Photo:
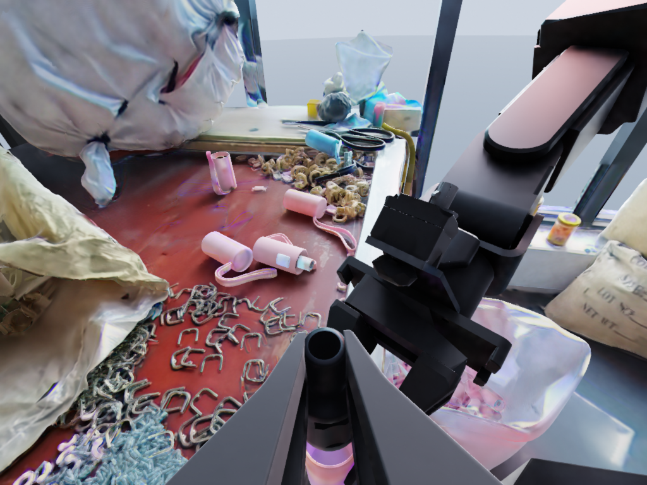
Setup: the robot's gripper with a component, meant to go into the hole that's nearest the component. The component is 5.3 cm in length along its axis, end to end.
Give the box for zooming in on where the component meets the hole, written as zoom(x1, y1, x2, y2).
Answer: zoom(240, 285, 440, 485)
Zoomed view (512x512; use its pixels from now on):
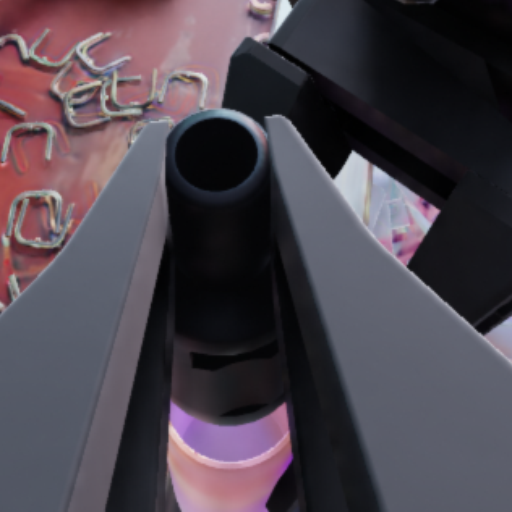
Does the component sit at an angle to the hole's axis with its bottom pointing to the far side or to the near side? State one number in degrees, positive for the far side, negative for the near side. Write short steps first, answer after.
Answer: If it were straight, the component would be seen about 21° from end-on
It's seen about 22° from end-on
Its top leans 22 - 21 = 1° to the far side, so its bottom points to the near side
So: -1
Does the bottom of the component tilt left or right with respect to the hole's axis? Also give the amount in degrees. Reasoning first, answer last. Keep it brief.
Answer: Bottom at (228, 333)
50 mm back along its center line: (217, 165)
If it were straight, that would be at (222, 171)
The difference has a component of 5.5 px left
At about 7.86 px/mm, that's 5.5 / 7.86 = 0.7 mm
Its top leans asin(0.7 / 50) = 1° that way, so its bottom points right
So: 1° right
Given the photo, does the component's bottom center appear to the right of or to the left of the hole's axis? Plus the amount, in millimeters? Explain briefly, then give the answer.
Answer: Bottom at (228, 333), hole at (230, 376)
Gap along the axis ≈ 31.3 mm
Pushed straight in, it lands at (230, 399)
Its miss has a component of 0.9 px left
Scale that way ≈ 5.1 px/mm
Offset = 0.9 / 5.1 = 0.2 mm
So: 0.2 mm left
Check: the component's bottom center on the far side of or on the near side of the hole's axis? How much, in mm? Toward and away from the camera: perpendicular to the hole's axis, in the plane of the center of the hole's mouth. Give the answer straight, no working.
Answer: 3.9 mm to the near side
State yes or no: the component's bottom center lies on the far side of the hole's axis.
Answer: No
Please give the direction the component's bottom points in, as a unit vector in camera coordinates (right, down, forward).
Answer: [0.04, 0.79, 0.62]
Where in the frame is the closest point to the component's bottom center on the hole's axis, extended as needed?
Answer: (228, 308)
